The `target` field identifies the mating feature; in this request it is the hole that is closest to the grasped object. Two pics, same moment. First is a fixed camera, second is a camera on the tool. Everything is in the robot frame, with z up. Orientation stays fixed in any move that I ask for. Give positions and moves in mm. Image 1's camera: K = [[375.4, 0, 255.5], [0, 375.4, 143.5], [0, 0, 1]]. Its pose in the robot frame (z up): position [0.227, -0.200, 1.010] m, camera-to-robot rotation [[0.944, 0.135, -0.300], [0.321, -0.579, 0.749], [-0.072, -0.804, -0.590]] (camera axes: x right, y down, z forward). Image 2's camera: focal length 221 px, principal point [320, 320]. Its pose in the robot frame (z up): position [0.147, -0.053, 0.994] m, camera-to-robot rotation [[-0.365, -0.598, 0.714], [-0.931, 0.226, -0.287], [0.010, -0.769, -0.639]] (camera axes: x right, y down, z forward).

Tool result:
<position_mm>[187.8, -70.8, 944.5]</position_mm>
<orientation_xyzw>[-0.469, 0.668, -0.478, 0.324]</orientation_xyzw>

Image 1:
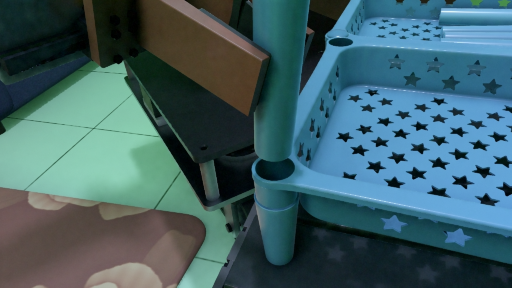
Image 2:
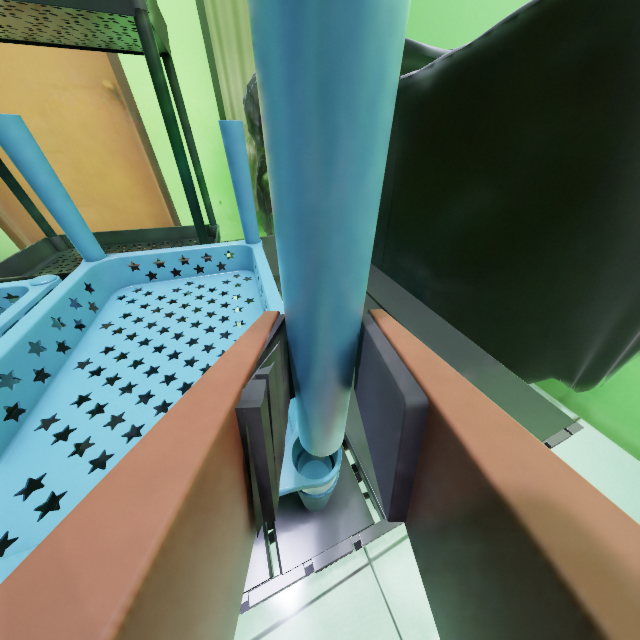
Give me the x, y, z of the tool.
[187.8, -70.8, 944.5]
